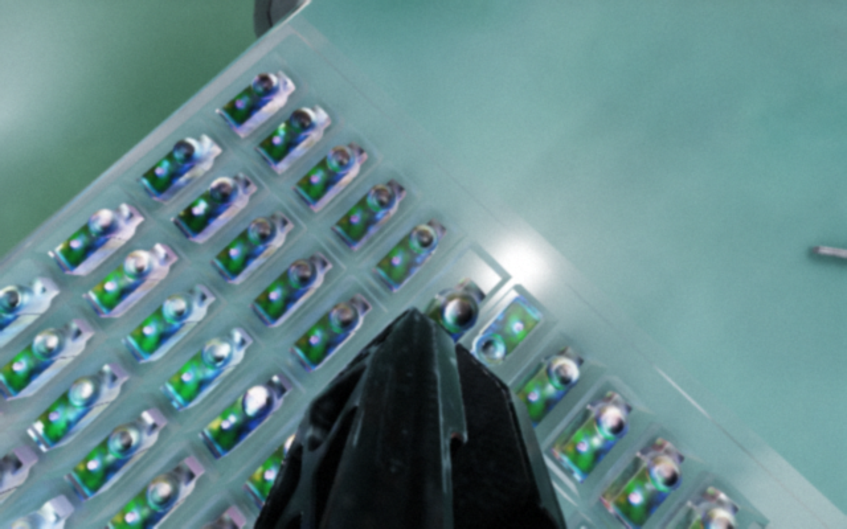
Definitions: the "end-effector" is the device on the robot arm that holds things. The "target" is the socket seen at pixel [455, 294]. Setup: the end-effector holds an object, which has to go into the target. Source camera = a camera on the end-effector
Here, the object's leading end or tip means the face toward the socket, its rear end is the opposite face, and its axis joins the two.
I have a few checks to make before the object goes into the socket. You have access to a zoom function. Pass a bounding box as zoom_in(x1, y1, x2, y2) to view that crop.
zoom_in(270, 150, 590, 470)
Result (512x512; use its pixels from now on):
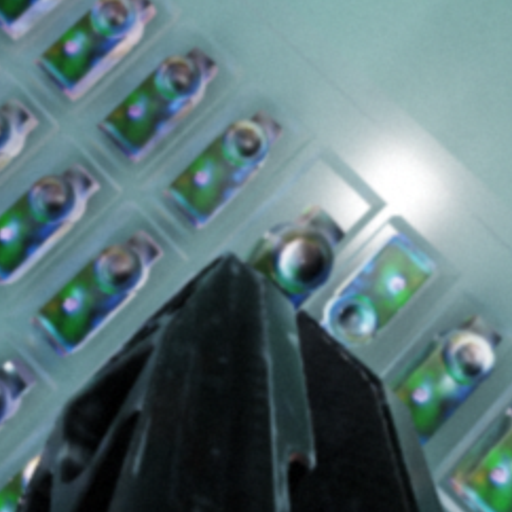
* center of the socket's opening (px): (297, 231)
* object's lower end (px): (264, 276)
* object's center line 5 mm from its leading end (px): (272, 283)
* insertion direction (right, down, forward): [0.01, 0.16, 0.99]
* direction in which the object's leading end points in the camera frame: [-0.26, -0.08, 0.96]
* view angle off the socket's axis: 6 deg

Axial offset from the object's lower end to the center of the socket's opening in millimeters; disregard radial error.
Can't tell exactly when looking along the axis: roughly 13 to 27 mm. A side view would help.
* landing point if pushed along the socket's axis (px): (261, 274)
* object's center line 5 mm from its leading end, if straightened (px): (265, 276)
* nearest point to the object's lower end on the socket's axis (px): (308, 222)

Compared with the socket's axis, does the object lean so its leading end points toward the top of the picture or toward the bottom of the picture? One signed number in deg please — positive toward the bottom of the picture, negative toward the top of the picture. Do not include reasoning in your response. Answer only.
-14

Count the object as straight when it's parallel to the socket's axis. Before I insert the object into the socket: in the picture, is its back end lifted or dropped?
Dropped

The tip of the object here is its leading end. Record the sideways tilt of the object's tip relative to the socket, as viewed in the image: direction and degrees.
Left, 16°

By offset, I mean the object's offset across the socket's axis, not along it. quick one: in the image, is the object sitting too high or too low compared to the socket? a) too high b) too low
b

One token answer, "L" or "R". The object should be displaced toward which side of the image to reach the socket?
R
